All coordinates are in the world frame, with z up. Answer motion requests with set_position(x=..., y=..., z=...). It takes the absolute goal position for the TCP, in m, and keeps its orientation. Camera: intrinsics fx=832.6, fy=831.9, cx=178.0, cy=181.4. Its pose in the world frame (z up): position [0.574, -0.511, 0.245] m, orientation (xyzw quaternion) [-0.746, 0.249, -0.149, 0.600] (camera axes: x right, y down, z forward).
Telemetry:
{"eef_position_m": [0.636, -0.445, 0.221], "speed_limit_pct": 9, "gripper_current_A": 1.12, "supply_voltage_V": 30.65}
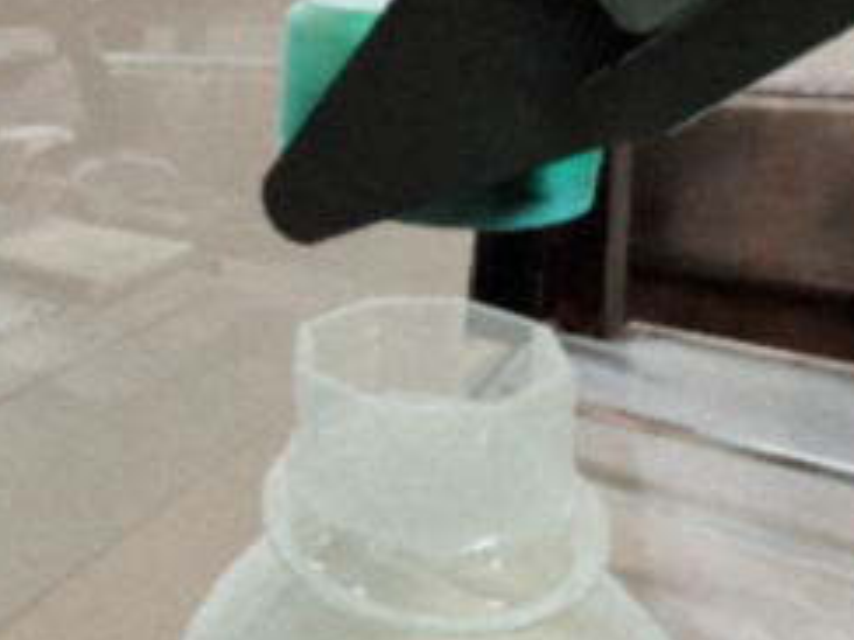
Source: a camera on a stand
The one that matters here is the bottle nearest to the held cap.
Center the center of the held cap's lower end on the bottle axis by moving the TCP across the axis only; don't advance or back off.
set_position(x=0.627, y=-0.453, z=0.221)
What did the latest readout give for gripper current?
1.12 A
